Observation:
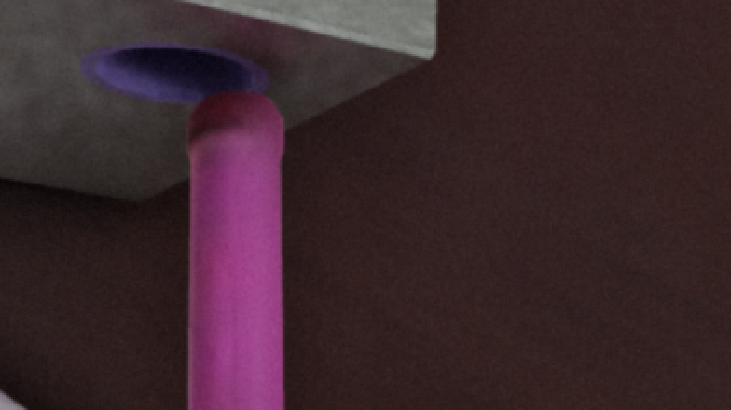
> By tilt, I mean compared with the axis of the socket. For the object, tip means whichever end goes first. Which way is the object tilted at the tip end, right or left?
Left
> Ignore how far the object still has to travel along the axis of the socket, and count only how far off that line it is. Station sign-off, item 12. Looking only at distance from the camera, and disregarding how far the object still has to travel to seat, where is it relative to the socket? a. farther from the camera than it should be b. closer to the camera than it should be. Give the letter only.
b
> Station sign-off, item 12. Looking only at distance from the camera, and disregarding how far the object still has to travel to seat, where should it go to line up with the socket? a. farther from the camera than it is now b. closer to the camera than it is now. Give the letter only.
a
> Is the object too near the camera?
Yes
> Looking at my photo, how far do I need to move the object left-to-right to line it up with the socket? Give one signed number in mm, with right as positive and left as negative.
-5.2 mm
